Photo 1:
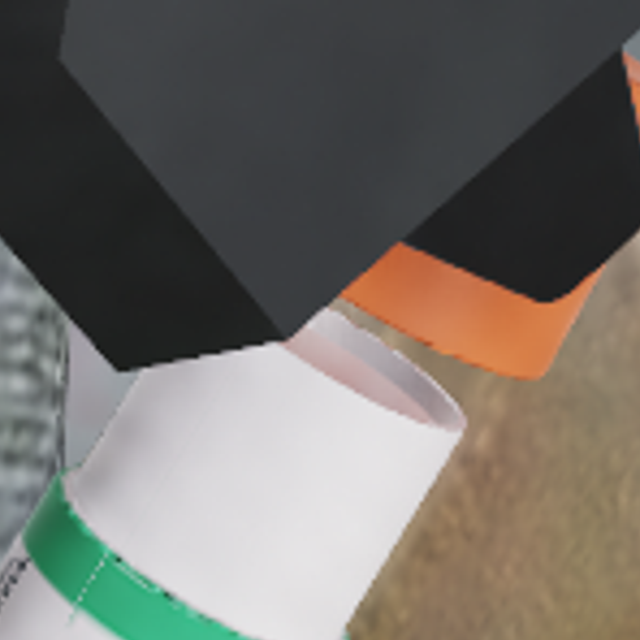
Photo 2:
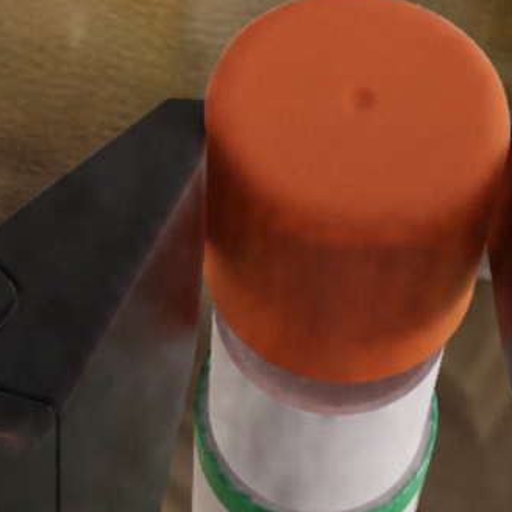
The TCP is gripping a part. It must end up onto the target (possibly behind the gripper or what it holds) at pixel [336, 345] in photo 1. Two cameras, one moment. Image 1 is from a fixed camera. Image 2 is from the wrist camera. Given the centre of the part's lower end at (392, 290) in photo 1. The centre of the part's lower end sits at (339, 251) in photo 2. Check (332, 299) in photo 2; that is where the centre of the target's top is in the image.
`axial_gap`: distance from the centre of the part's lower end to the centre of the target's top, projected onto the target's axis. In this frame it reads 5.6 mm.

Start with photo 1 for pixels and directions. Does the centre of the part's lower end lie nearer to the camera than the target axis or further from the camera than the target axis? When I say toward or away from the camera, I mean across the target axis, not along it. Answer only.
further
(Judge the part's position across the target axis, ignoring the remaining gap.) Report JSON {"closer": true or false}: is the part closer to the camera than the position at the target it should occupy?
{"closer": false}
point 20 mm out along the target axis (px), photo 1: (475, 118)
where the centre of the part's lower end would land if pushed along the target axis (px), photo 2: (334, 285)
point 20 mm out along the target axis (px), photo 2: (351, 170)
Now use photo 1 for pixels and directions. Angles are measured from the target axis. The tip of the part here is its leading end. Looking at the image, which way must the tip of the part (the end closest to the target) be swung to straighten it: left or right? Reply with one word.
left
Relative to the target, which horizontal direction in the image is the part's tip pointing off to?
Right
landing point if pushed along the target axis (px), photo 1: (353, 353)
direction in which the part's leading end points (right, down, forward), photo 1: [-0.48, 0.87, 0.08]
